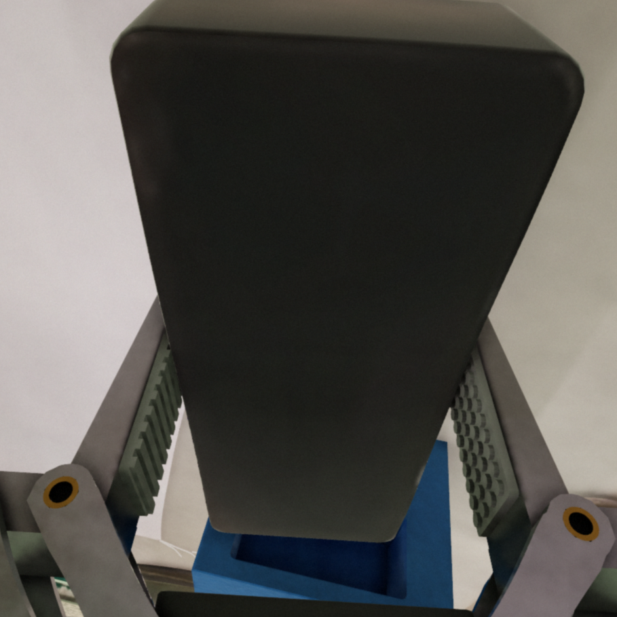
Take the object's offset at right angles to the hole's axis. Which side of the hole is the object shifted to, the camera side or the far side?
The far side, 1 mm.
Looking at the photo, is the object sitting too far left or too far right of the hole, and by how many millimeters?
Too far left, 12 mm
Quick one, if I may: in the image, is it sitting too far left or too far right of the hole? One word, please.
left
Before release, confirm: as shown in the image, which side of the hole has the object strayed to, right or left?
Left
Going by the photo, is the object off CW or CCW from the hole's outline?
It's off 8° CCW.
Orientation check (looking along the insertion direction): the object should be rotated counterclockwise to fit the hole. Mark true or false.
False
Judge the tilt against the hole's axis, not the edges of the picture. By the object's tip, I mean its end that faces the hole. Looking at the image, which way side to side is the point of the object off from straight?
Right
